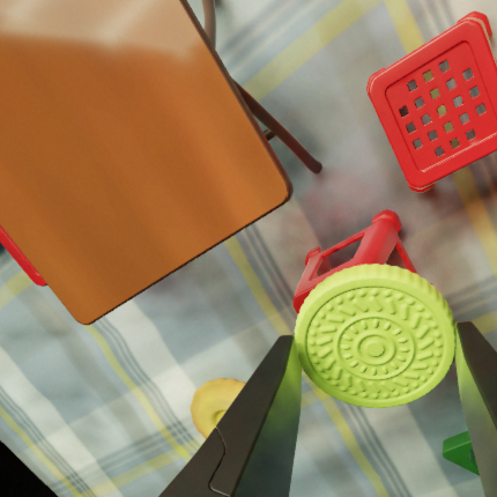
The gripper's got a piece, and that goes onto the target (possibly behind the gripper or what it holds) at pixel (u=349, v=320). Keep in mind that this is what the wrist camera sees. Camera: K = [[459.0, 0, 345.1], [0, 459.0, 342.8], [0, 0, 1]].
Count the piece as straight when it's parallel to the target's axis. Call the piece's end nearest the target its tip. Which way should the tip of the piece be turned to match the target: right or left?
Right
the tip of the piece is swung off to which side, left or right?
left
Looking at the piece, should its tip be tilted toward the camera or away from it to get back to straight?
away
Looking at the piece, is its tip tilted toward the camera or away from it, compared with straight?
toward
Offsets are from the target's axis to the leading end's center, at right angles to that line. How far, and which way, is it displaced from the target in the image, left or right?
8 mm right
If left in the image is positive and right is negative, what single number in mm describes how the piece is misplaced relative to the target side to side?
-8 mm
